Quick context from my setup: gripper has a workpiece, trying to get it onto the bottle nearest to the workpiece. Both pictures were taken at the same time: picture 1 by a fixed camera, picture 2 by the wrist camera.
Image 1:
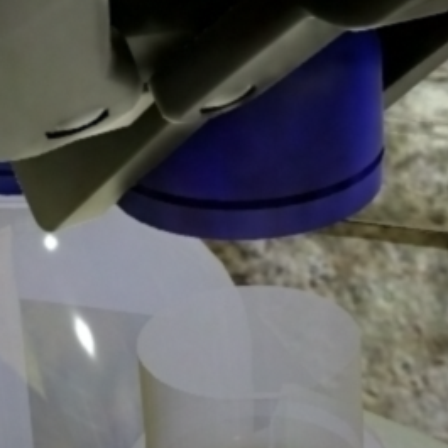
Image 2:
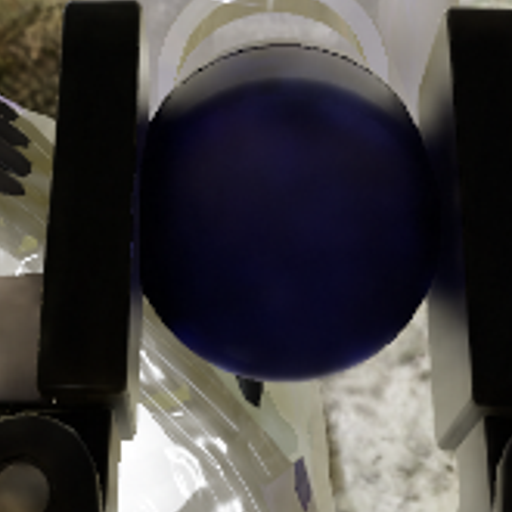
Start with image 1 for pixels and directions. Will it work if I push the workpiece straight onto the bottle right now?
Yes. It's lined up and straight, so slide it straight on.
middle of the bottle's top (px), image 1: [248, 338]
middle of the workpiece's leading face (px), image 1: [245, 177]
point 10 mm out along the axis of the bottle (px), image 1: [245, 261]
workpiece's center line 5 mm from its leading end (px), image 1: [244, 136]
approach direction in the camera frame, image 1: [0.04, 0.91, 0.41]
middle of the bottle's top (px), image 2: [274, 117]
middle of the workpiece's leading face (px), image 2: [281, 176]
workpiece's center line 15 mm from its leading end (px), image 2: [285, 231]
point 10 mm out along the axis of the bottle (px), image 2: [276, 143]
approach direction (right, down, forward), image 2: [0.00, -0.16, 0.99]
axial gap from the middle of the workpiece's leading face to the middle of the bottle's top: 20.6 mm
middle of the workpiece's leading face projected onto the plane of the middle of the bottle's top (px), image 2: [277, 119]
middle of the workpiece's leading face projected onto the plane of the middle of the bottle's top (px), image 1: [252, 338]
